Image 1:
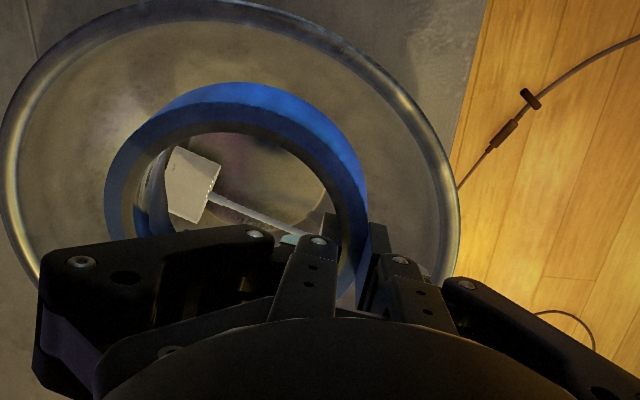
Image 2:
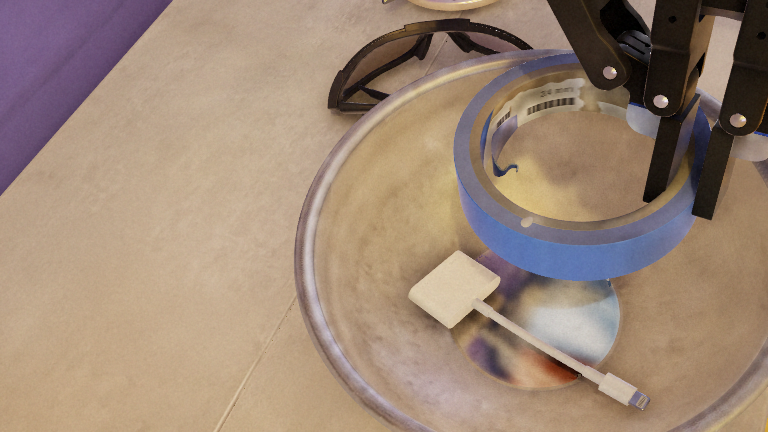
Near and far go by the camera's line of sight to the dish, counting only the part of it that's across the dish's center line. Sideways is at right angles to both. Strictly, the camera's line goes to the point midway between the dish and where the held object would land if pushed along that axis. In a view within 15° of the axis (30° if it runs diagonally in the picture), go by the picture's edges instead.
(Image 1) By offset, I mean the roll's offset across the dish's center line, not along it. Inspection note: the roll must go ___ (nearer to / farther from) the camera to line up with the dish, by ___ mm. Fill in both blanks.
Farther from, 26.7 mm

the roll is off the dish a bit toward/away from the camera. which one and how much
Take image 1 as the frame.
toward, 26.7 mm

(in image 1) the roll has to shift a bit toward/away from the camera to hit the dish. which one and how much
away, 26.7 mm

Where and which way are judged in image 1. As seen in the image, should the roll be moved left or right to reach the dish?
Left

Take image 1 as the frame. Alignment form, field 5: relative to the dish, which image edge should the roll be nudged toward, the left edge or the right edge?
Left edge
